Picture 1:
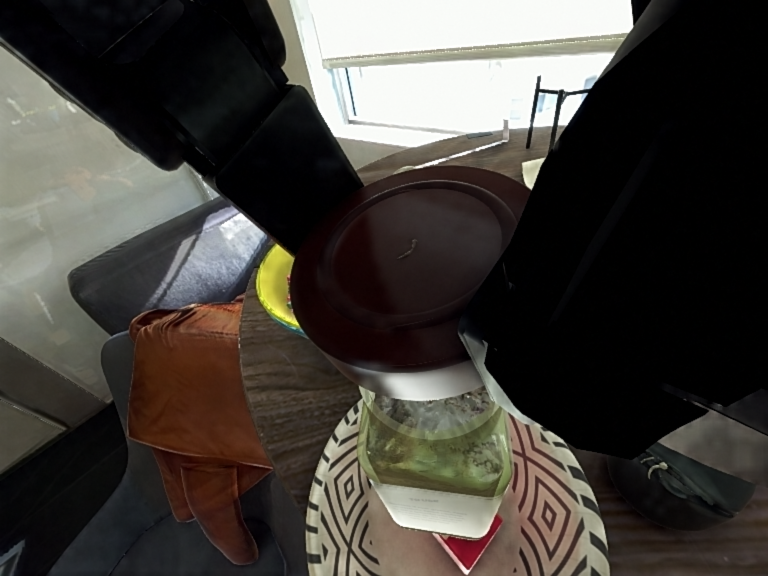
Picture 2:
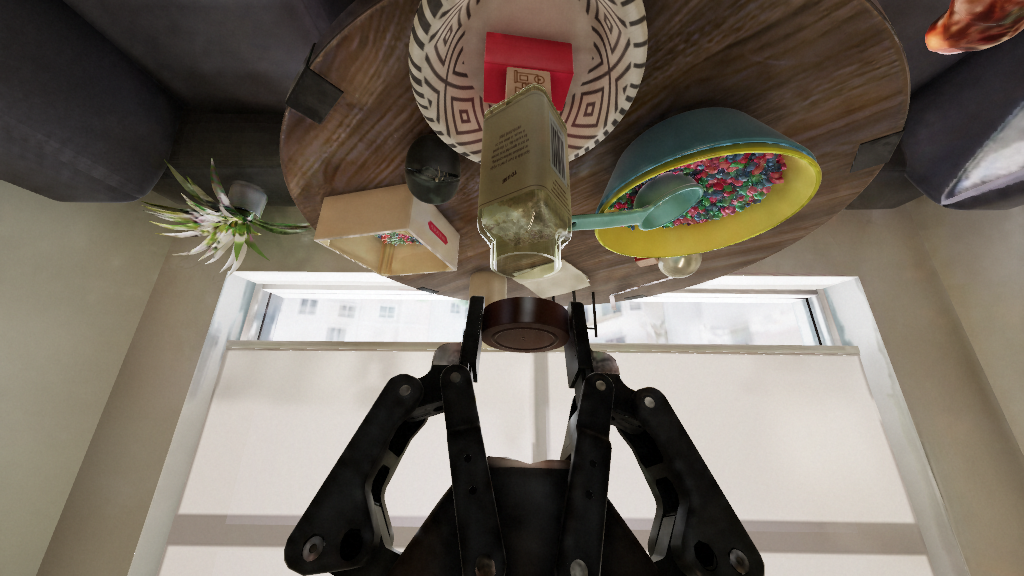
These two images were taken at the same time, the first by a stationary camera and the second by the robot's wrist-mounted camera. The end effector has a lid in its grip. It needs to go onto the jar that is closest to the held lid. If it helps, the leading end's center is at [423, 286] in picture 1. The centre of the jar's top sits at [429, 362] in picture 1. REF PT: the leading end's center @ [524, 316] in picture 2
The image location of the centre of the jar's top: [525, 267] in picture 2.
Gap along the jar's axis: 27.6 mm
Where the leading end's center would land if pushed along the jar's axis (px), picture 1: [429, 363]
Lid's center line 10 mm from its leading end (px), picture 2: [524, 335]
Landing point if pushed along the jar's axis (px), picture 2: [525, 266]
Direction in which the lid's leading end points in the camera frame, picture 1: [0.26, 0.60, 0.76]
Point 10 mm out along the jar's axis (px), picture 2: [525, 284]
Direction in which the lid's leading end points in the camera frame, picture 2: [0.03, -0.87, 0.48]
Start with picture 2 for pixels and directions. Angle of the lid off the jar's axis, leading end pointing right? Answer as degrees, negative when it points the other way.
1
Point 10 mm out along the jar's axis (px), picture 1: [427, 339]
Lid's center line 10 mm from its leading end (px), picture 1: [414, 252]
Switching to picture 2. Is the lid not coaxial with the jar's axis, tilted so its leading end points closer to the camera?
No
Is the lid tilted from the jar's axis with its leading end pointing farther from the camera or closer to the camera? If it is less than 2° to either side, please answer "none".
Farther
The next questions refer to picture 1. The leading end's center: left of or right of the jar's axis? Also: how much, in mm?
0.1 mm right
